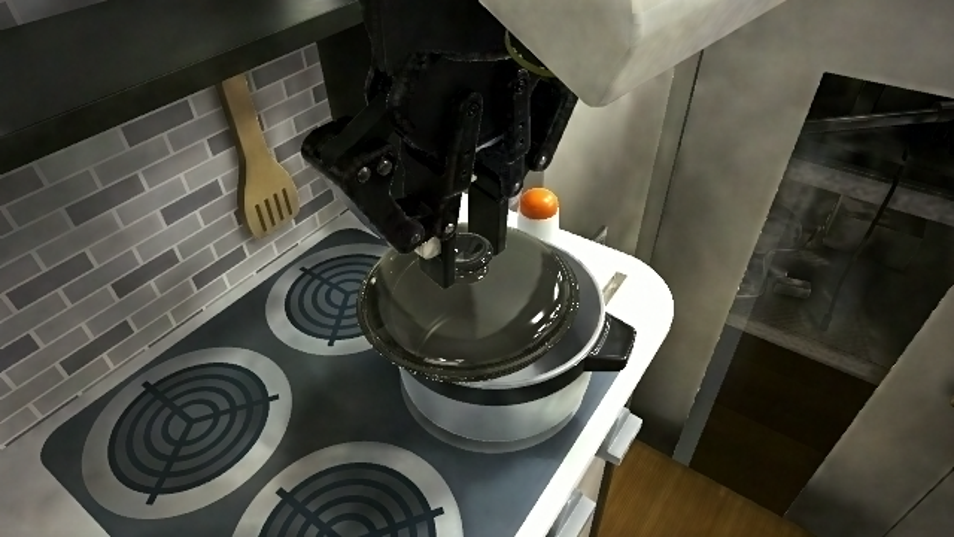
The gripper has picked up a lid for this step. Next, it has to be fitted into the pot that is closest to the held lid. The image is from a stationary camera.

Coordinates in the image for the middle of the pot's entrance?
(495,298)

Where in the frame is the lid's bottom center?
(468,303)

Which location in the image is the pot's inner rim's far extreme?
(491,234)

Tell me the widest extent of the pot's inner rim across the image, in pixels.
208

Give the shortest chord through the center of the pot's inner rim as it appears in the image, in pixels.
146

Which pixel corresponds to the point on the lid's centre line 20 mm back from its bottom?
(465,276)

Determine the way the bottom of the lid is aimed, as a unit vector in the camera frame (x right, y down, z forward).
[0.06, 0.77, 0.64]

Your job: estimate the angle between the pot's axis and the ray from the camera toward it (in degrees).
46

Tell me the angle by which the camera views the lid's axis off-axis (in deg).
47

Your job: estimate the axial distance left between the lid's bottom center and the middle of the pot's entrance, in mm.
8

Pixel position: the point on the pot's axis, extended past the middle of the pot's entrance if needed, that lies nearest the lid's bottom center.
(494,288)

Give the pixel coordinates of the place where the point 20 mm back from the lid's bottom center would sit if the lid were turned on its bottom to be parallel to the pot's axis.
(467,276)

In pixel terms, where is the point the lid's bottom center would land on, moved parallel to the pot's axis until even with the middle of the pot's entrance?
(468,313)

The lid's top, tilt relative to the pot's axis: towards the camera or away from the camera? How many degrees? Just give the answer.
1° away

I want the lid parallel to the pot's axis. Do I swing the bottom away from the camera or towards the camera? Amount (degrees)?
1° away

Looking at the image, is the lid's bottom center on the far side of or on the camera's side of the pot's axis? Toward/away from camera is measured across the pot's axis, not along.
camera's side

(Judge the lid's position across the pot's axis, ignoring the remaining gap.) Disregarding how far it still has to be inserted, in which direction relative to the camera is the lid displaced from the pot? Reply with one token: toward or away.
toward

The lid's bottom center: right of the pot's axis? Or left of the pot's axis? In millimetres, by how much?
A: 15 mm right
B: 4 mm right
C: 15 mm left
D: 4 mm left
C

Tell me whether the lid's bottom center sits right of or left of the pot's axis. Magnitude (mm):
15 mm left
